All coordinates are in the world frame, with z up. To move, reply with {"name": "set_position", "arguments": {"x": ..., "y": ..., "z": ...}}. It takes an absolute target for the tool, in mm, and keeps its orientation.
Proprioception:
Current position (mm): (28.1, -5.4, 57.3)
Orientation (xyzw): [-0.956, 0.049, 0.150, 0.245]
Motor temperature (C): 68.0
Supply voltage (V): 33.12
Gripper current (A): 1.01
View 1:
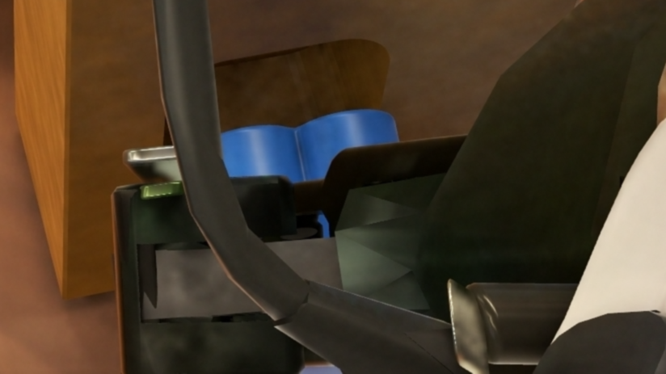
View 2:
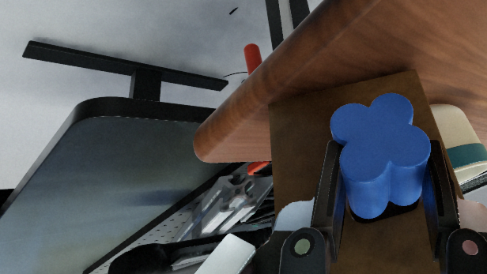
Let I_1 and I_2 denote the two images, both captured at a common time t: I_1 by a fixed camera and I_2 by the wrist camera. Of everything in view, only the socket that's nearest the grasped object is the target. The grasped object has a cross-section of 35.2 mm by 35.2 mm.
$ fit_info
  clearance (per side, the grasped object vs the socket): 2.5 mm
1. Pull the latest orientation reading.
[-0.956, 0.049, 0.150, 0.245]
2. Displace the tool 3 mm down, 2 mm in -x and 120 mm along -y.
{"name": "set_position", "arguments": {"x": 26.1, "y": -125.4, "z": 54.3}}
